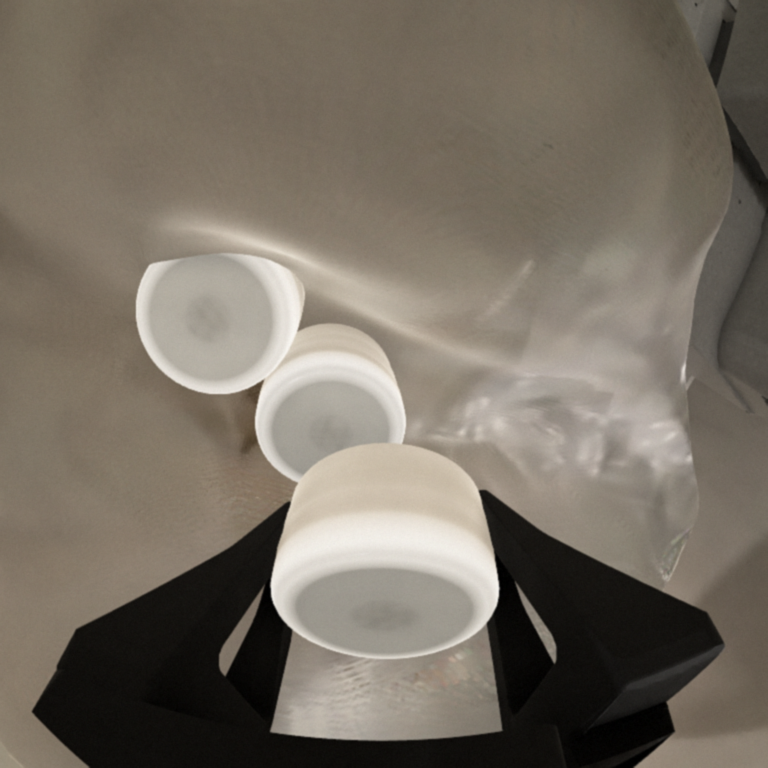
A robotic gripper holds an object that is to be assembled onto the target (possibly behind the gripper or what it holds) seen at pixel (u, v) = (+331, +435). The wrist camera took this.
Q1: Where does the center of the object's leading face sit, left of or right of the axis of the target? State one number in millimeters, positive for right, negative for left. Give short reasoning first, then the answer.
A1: Leading end at (386, 520), target at (331, 435)
Gap along the axis ≈ 33.7 mm
Pushed straight on, it lands at (372, 451)
Its miss has a component of 38.5 px right
Scale that way ≈ 2.93 px/mm
Offset = 38.5 / 2.93 = 13.1 mm
Final answer: 13.1
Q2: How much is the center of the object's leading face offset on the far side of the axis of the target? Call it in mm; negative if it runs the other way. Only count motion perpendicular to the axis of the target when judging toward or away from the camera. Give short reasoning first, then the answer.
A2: Leading end at (386, 520), target at (331, 435)
Gap along the axis ≈ 33.7 mm
Pushed straight on, it lands at (372, 451)
Its miss has a component of 21.2 px farther from the camera
Scale that way ≈ 2.41 px/mm
Offset = 21.2 / 2.41 = 8.8 mm
Final answer: 8.8
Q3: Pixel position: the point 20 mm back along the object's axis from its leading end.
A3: (385, 578)
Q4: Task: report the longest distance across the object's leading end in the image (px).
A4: 190
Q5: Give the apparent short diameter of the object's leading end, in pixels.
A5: 133
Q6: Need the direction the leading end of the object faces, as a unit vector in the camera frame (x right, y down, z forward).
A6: [0.02, -0.44, 0.90]
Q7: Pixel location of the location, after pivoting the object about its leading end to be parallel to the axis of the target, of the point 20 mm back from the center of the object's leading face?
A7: (398, 577)
